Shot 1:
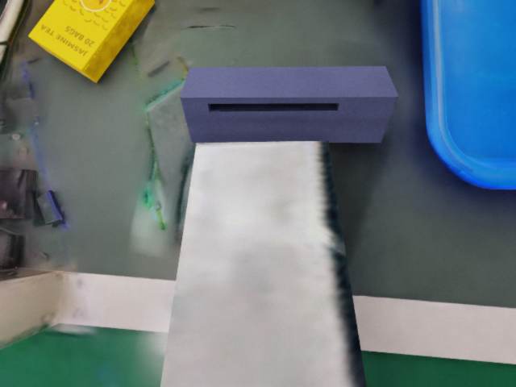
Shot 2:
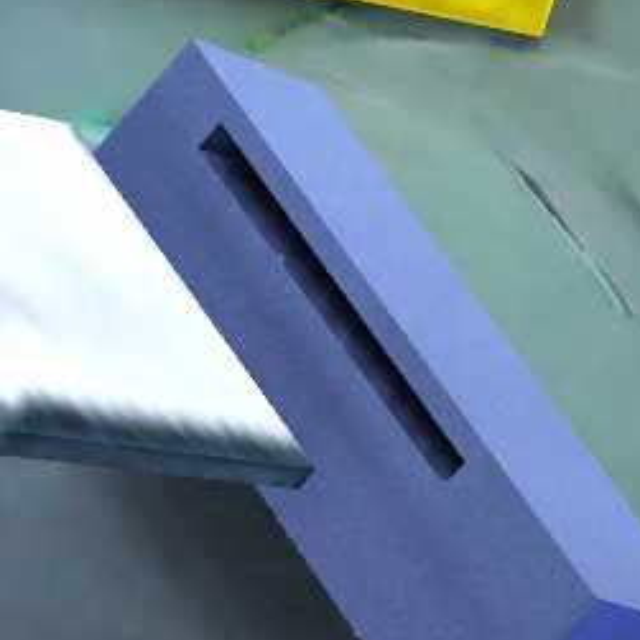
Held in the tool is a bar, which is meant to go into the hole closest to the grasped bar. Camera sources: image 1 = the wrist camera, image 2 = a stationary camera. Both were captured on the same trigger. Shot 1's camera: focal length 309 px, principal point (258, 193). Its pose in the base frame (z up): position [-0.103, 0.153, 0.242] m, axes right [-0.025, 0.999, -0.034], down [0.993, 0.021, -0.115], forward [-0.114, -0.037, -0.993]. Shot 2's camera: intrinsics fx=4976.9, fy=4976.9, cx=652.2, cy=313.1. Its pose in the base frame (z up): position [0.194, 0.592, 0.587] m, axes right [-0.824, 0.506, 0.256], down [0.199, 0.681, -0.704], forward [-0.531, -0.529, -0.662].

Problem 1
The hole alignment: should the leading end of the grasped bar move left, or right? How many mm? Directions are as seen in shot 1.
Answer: 6.1 mm right
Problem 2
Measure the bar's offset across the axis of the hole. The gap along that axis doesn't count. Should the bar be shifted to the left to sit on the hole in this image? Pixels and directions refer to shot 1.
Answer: No
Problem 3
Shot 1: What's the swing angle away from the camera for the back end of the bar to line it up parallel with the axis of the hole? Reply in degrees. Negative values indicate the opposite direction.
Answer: -7
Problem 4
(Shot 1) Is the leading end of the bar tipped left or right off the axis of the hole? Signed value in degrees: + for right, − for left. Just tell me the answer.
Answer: -1
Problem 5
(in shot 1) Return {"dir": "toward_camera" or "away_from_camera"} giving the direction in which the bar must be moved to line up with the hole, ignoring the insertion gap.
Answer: {"dir": "toward_camera"}
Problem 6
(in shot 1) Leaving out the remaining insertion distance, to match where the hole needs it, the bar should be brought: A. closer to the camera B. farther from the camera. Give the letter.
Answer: A
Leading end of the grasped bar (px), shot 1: (262, 144)
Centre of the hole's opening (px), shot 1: (272, 107)
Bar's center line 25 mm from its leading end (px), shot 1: (262, 178)
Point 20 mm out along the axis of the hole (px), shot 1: (272, 128)
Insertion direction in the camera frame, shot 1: [0.03, -0.78, 0.63]
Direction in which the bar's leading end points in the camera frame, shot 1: [0.01, -0.84, 0.54]
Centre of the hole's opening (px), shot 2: (327, 300)
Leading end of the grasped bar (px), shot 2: (180, 303)
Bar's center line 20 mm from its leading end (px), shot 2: (89, 289)
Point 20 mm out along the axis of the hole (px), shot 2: (248, 273)
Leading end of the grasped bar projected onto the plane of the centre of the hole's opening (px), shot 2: (258, 329)
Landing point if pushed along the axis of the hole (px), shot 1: (262, 123)
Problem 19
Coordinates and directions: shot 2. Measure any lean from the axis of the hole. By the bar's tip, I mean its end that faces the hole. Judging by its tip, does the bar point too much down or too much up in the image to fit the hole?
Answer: up
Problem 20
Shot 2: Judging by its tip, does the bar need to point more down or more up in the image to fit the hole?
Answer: down
